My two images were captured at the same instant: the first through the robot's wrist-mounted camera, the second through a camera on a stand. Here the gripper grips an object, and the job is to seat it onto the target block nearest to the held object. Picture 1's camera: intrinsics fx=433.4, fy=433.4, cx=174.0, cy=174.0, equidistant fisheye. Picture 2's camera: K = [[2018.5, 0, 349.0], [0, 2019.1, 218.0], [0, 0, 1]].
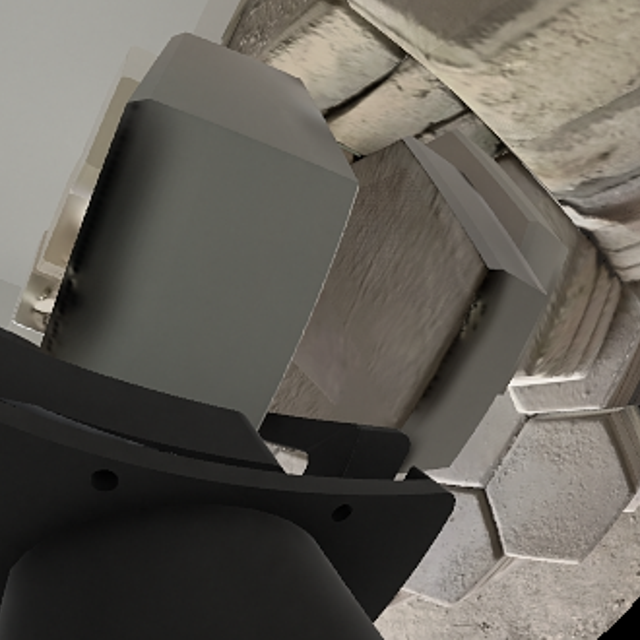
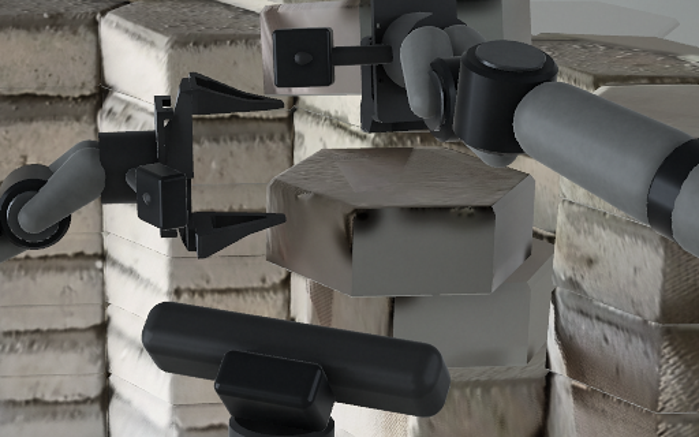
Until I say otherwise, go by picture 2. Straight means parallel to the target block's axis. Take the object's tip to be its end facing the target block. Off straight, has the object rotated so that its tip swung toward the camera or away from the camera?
Toward the camera

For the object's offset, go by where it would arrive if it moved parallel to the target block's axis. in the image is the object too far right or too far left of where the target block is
too far left

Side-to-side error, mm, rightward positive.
-5 mm

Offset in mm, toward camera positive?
14 mm

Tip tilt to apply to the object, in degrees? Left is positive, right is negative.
+5°

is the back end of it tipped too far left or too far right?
left

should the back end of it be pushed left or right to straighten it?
right
